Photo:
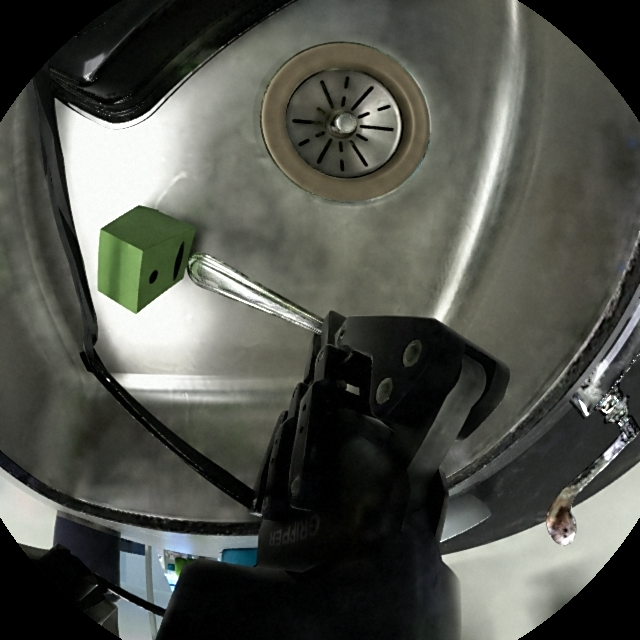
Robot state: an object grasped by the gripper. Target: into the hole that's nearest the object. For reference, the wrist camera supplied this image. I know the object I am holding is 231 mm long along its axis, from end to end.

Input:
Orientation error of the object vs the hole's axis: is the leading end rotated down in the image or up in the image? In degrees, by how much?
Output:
0°

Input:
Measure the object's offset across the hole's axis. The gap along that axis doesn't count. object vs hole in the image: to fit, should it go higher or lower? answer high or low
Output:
low
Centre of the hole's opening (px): (178, 261)
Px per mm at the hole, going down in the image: 1.7
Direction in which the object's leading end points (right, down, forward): [-0.89, -0.43, -0.15]
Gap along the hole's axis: 6 mm
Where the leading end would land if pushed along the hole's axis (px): (179, 258)
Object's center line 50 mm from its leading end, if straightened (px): (259, 297)
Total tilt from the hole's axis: 0°
